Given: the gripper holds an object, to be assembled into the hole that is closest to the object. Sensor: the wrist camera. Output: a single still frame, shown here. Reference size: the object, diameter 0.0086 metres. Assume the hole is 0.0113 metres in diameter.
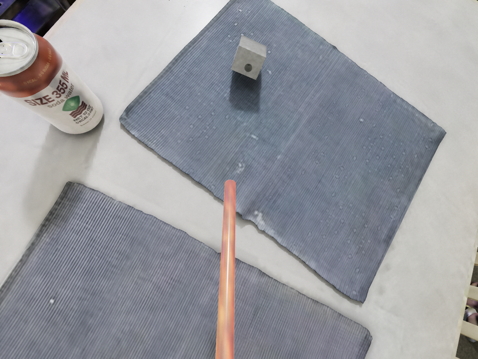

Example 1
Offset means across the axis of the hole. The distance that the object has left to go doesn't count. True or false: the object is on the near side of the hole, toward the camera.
True
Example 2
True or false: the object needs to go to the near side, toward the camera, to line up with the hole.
False
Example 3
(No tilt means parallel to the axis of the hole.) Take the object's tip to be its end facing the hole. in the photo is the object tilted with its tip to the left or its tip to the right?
left
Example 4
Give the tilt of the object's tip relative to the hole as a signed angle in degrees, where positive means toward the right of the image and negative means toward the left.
-5.2°
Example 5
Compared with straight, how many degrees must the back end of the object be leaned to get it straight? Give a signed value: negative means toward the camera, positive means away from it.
+2.4°
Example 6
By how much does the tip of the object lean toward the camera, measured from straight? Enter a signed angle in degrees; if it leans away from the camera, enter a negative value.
-2.4°
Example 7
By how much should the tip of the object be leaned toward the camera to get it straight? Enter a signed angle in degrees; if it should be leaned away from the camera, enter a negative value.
2.4°
